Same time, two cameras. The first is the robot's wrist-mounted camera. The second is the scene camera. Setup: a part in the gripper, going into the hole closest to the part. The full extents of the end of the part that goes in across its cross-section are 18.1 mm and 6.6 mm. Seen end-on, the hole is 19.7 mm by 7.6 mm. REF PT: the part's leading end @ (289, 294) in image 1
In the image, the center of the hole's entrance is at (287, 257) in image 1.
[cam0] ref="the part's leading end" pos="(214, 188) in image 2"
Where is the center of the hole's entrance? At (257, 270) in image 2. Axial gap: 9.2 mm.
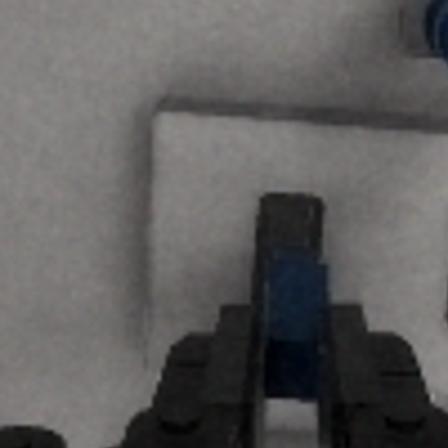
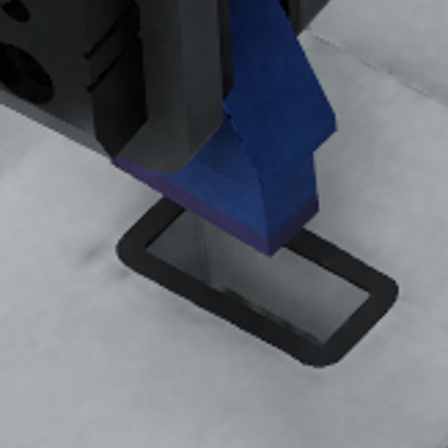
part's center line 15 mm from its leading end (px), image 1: (292, 333)
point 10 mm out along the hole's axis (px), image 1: (287, 279)
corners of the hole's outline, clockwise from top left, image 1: (269, 204), (312, 207), (304, 308), (262, 305)
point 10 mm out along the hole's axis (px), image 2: (248, 193)
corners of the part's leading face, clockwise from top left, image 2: (110, 164), (160, 117), (320, 211), (270, 259)
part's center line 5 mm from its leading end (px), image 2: (209, 149)
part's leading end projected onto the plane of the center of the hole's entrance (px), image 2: (223, 258)
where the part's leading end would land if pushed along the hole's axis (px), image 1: (289, 273)

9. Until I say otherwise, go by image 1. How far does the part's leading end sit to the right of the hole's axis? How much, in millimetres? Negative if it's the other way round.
+0.3

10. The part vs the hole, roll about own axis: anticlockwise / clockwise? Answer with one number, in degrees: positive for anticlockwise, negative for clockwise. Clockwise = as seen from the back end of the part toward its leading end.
-2.0

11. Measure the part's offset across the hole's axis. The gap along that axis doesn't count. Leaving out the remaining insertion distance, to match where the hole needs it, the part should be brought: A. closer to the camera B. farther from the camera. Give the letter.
A

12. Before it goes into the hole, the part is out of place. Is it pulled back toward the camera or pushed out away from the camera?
Pushed out

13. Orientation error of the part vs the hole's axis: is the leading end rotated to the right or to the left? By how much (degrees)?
left, 1.0 degrees
